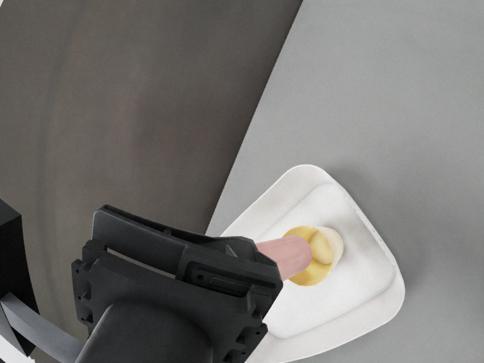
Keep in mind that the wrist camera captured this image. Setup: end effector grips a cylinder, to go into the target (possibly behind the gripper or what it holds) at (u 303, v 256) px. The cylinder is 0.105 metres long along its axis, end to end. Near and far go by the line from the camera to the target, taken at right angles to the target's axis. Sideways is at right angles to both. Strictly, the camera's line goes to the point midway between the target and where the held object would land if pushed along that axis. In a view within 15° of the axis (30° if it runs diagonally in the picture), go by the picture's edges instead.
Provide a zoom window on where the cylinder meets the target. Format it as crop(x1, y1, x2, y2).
crop(240, 180, 370, 310)
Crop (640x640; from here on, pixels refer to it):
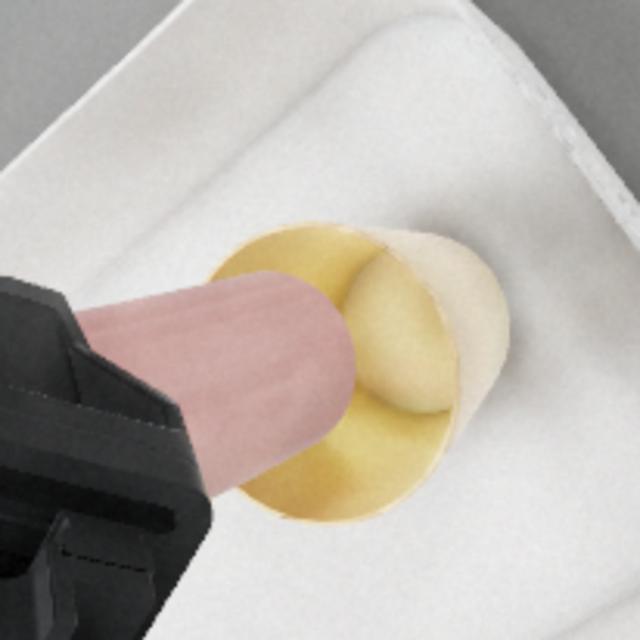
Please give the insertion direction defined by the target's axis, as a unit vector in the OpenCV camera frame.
[0.67, 0.09, 0.74]
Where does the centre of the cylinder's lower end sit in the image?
(271, 363)
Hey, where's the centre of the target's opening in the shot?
(310, 377)
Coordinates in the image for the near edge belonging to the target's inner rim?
(442, 321)
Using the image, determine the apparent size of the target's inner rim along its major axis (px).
295 px
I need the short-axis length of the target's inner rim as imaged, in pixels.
266 px
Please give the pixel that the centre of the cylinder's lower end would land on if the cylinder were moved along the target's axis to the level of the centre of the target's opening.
(291, 355)
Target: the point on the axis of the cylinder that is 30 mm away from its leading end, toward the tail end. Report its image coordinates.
(205, 387)
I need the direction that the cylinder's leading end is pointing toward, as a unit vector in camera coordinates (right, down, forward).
[0.66, 0.09, 0.75]
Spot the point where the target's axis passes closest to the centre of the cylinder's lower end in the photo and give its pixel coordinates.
(290, 386)
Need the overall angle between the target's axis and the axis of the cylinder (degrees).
1°
